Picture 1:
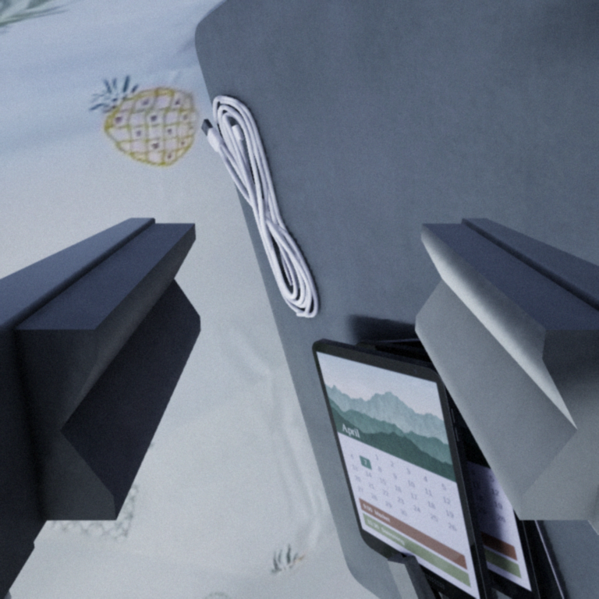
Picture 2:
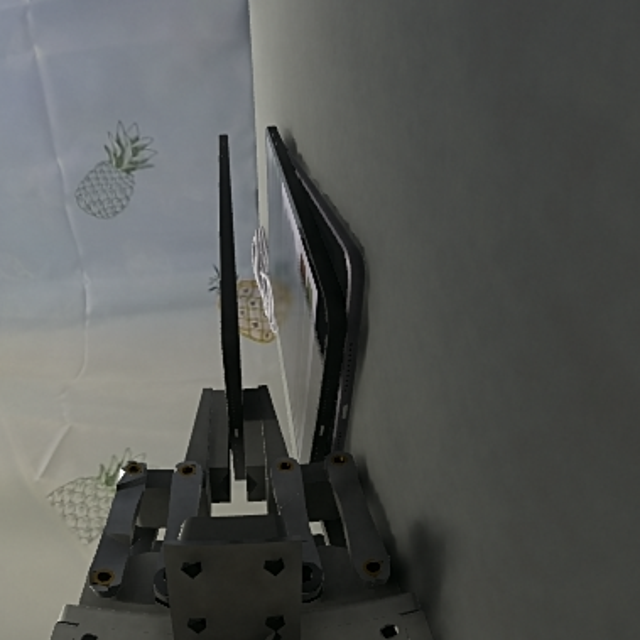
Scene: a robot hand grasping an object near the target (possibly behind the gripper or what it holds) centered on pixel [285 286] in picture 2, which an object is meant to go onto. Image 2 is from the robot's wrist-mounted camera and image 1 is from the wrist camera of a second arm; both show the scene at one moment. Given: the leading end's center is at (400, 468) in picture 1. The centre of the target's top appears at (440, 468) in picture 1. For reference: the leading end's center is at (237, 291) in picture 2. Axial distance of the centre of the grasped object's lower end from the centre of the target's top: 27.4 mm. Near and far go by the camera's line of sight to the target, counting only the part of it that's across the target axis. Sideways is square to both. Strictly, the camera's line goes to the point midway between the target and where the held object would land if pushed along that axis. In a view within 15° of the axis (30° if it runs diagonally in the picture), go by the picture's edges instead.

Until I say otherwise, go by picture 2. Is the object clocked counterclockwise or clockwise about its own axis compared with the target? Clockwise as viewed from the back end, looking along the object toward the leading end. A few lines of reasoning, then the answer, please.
Across its leading end, its midline runs from (231, 195) to (240, 360)
Matched to the target, that would run from (231, 192) to (240, 363)
So it's rolled about 3° clockwise
Answer: Clockwise
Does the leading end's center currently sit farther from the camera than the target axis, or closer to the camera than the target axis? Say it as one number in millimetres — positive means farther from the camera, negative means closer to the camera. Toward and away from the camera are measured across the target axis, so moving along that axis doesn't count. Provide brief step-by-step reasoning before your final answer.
Picture 2: leading end at (237, 291), target at (285, 286)
Picture 1: leading end at (400, 468), target at (440, 468)
Let g be the gap along the axis, d the offset away from picture 2's camera, and s the offset downward in picture 2
s ≈ 0.6 mm
In picture 2 it looks 29.1 mm out along the axis: 0.99 g + 0.11 d = 29.1
In picture 1 it looks -16.5 mm across the axis (down is positive): -1.0 d - 0.01 s = -16.5
Solving: g = 27.6 mm, d = 16.5 mm
Answer: +16.5
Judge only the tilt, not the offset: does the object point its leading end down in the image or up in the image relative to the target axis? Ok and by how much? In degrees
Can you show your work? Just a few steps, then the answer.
Leading end at (237, 291)
10 mm back along its center line: (220, 292)
If it were straight, that would be at (220, 292)
The difference has a component of 0.2 px up in the image
At about 1.65 px/mm, that's 0.2 / 1.65 = 0.1 mm
Its back end leans asin(0.1 / 10) = 1° that way, so its leading end points down in the image
Answer: Down, 1°
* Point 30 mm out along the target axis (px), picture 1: (412, 489)
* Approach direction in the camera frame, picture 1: [0.78, -0.36, 0.50]
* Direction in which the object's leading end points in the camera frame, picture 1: [0.78, -0.35, 0.52]
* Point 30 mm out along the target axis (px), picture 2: (232, 290)
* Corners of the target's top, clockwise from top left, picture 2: (264, 121), (330, 314), (303, 496), (269, 276)
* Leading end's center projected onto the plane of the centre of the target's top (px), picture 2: (282, 288)
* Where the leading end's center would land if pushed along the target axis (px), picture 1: (425, 450)
